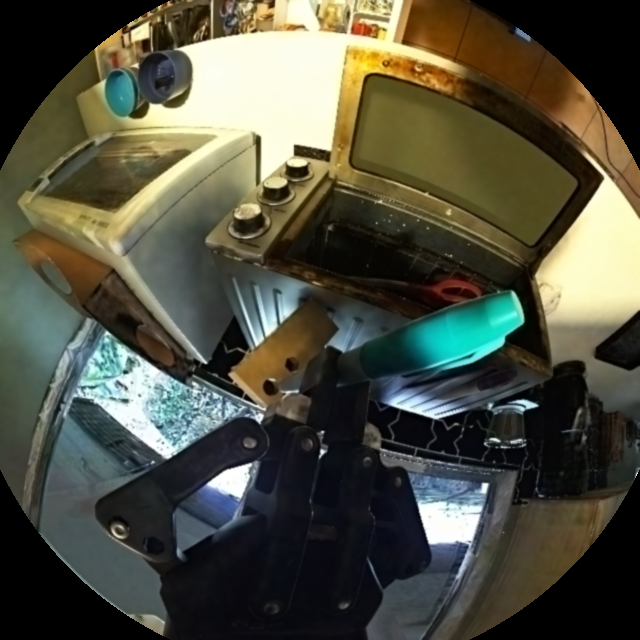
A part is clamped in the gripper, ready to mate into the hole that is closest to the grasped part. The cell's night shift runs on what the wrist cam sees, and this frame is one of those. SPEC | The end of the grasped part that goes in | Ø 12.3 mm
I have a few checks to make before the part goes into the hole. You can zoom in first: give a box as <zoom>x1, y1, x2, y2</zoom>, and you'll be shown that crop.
<zoom>230, 340, 330, 440</zoom>
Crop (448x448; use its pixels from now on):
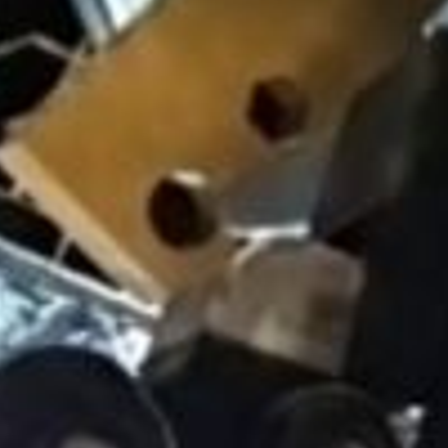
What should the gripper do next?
Tilt the part's rear end 3.4 degrees toward the bottom of the picture, pivoting on its leading end. Move the part 2 mm nearer to the camera. Then guide it straight in.
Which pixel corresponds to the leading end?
(240, 208)
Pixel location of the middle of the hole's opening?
(184, 211)
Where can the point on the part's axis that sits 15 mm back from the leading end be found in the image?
(275, 199)
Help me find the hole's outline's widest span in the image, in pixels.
77
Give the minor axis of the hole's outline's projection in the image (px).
72
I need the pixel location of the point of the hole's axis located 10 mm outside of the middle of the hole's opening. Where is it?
(204, 209)
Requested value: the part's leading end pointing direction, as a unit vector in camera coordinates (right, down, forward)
[-0.48, 0.33, 0.81]
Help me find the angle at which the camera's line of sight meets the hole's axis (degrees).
19.1
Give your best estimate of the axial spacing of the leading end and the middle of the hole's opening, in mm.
22
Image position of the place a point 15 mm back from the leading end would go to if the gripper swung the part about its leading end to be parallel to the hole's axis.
(278, 204)
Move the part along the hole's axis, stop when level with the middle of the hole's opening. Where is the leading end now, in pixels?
(195, 211)
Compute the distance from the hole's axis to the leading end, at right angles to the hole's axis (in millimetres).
2
